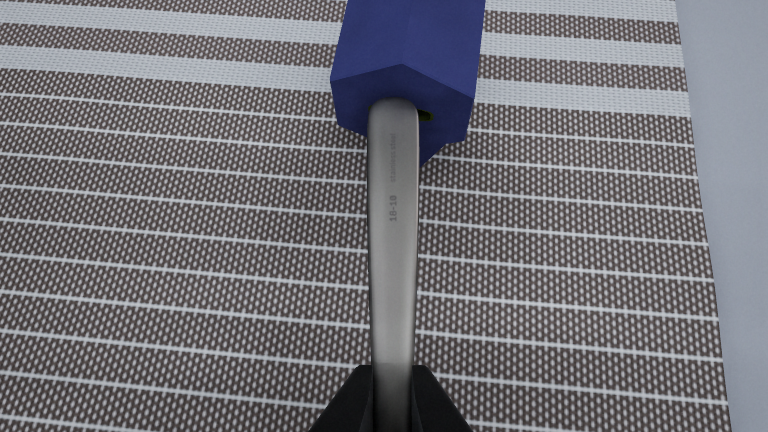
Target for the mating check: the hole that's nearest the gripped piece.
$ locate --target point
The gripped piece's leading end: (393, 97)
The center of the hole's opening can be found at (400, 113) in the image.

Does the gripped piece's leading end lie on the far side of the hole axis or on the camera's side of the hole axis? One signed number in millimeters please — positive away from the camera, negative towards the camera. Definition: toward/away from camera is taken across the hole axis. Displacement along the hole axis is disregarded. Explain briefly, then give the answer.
Leading end at (393, 97), hole at (400, 113)
Gap along the axis ≈ 0.2 mm
Pushed straight in, it lands at (393, 97)
Its miss has a component of 14.3 px towards the camera
Scale that way ≈ 2.07 px/mm
Offset = 14.3 / 2.07 = 6.9 mm
So: -6.9
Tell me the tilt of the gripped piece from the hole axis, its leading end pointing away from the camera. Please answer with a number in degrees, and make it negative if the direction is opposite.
+4
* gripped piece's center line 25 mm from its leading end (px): (393, 180)
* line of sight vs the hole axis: 57 degrees
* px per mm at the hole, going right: 3.6
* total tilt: 9 degrees
